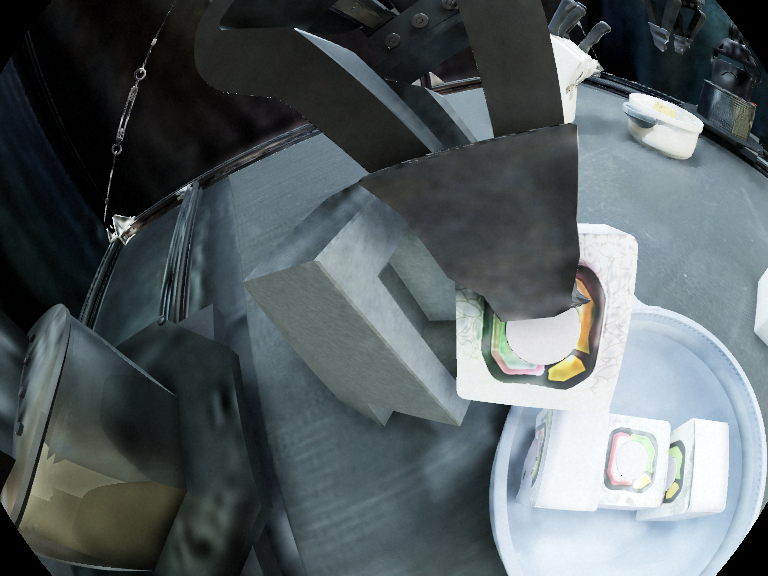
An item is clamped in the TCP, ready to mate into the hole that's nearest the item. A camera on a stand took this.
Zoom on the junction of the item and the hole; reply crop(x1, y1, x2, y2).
crop(260, 120, 640, 500)
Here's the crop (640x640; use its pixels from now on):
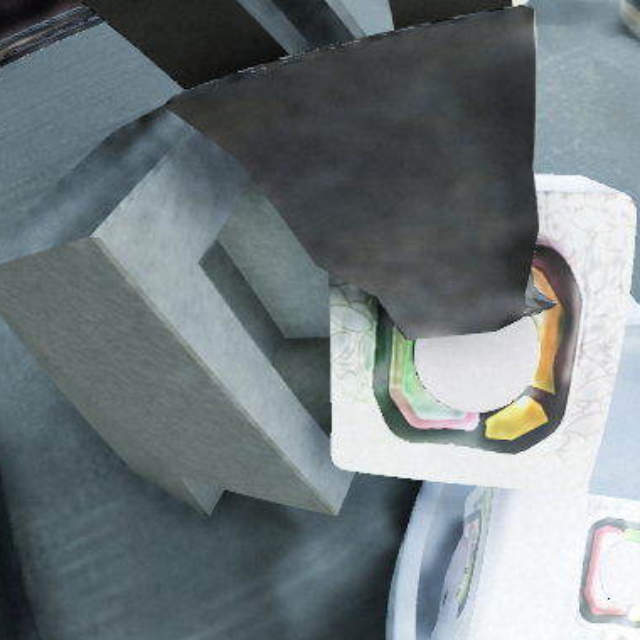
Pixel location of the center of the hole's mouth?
[309, 307]
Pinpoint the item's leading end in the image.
[349, 315]
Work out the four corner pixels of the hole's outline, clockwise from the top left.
[276, 151], [378, 334], [334, 448], [195, 264]
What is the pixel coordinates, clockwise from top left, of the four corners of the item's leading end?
[323, 191], [359, 176], [363, 396], [330, 467]
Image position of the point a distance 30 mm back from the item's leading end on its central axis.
[554, 325]
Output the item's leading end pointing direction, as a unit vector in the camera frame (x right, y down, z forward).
[-0.88, -0.03, 0.48]
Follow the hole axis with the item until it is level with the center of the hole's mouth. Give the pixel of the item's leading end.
[313, 317]
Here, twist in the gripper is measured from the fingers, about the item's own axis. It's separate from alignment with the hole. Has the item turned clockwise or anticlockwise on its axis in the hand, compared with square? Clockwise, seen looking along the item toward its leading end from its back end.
Clockwise
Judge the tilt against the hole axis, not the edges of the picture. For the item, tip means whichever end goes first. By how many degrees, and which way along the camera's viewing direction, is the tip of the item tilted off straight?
17° toward the camera
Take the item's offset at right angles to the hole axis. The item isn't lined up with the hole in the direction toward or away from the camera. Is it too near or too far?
Too far
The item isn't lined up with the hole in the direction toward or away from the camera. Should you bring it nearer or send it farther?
Nearer
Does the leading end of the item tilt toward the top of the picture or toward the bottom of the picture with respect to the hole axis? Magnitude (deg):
Up, 6 degrees
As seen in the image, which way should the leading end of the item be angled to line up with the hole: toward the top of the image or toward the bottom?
bottom
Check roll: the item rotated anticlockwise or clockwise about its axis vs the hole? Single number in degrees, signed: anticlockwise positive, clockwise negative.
-28
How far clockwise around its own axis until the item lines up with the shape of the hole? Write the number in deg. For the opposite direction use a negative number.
-28
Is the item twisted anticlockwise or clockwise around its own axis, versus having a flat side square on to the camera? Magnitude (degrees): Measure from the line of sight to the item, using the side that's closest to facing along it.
Anticlockwise, 20 degrees
